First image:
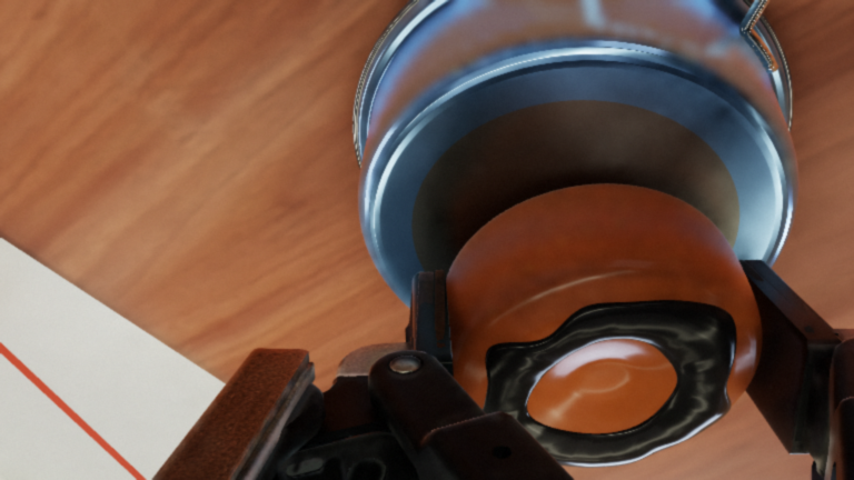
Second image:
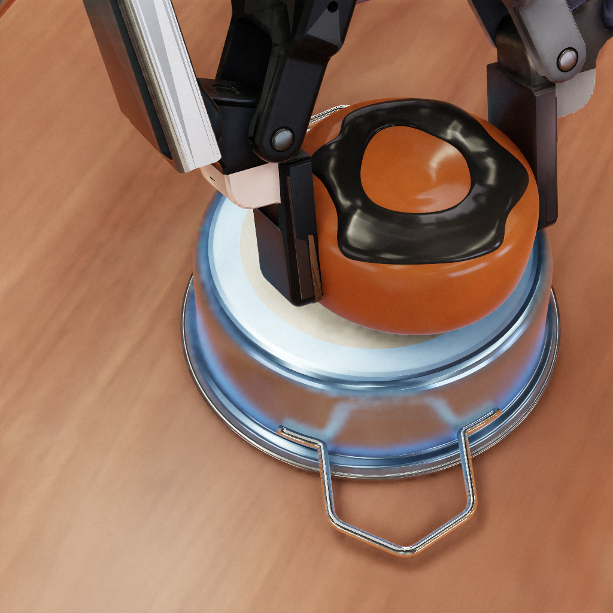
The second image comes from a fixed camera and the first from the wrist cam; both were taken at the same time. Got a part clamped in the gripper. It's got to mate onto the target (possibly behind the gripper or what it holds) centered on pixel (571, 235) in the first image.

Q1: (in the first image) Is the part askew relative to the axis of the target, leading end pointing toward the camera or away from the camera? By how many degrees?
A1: 0°
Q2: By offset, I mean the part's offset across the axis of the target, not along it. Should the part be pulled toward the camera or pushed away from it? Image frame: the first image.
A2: pulled
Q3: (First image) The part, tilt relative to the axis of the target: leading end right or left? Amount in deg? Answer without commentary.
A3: Left, 6°
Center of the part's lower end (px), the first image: (584, 290)
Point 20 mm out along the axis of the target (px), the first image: (576, 308)
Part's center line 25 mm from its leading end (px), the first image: (605, 387)
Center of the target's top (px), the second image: (372, 240)
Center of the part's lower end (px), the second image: (402, 245)
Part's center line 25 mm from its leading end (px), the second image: (415, 171)
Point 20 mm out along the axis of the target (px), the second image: (374, 186)
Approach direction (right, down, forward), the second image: [0.01, 0.61, 0.80]
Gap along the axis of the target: 0.006 m
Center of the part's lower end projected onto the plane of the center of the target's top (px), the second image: (401, 262)
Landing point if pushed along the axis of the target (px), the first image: (582, 268)
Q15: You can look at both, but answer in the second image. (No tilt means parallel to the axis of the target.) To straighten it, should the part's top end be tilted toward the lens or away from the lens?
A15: Toward the lens, 4 degrees.
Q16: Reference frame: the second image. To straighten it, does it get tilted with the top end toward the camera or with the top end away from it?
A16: Top toward
